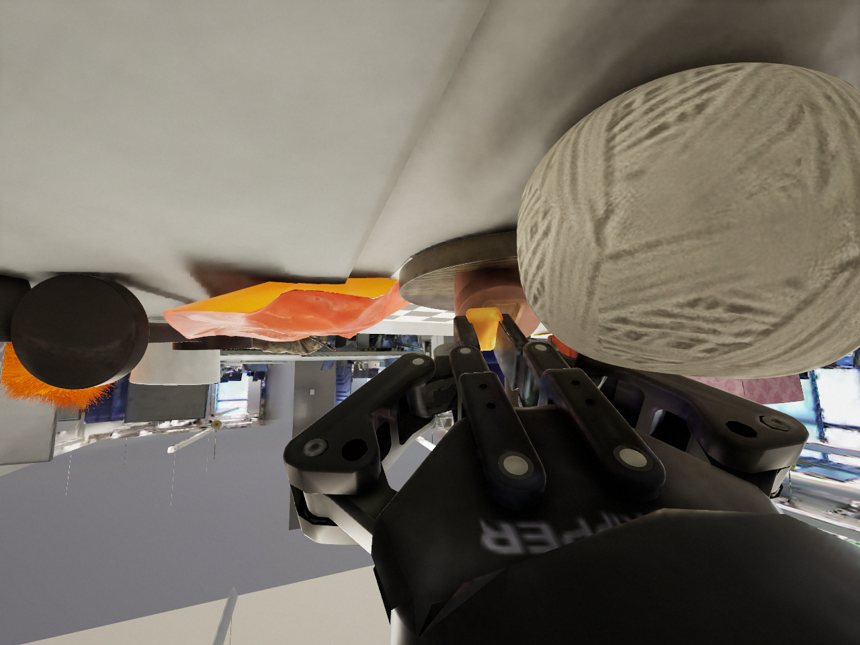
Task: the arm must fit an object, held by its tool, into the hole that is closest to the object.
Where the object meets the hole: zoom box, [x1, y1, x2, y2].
[430, 240, 570, 380]
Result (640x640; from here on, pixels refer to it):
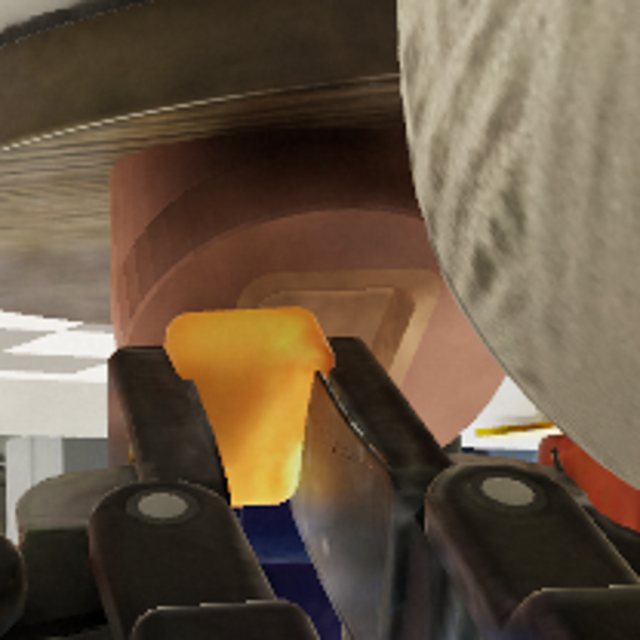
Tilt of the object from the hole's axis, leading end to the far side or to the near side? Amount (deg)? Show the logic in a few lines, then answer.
Leading end at x=226, y=377
10 mm back along its center line: x=241, y=432
If it were straight, that would be at x=237, y=440
The difference has a component of 6.4 px to the near side
At about 6.41 px/mm, that's 6.4 / 6.41 = 1.0 mm
Its rear end leans asin(1.0 / 10) = 6° that way, so its leading end points to the far side
Answer: far side, 6°
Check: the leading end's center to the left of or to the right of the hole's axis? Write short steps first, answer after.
Leading end at x=226, y=377, hole at x=316, y=364
Gap along the axis ≈ 9.2 mm
Pushed straight in, it lands at x=216, y=323
Its miss has a component of 89.5 px left
Scale that way ≈ 8.56 px/mm
Offset = 89.5 / 8.56 = 10.5 mm
Answer: left
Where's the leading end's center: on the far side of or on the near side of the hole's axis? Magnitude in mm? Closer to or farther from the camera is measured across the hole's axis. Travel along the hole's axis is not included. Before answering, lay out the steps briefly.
Leading end at x=226, y=377, hole at x=316, y=364
Gap along the axis ≈ 9.2 mm
Pushed straight in, it lands at x=216, y=323
Its miss has a component of 61.1 px to the near side
Scale that way ≈ 6.11 px/mm
Offset = 61.1 / 6.11 = 10.0 mm
Answer: near side, 10.0 mm
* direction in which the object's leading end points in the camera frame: [-0.04, -0.60, 0.80]
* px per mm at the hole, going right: 8.5
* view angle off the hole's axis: 44°
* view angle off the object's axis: 38°
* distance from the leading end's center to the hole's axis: 14.5 mm
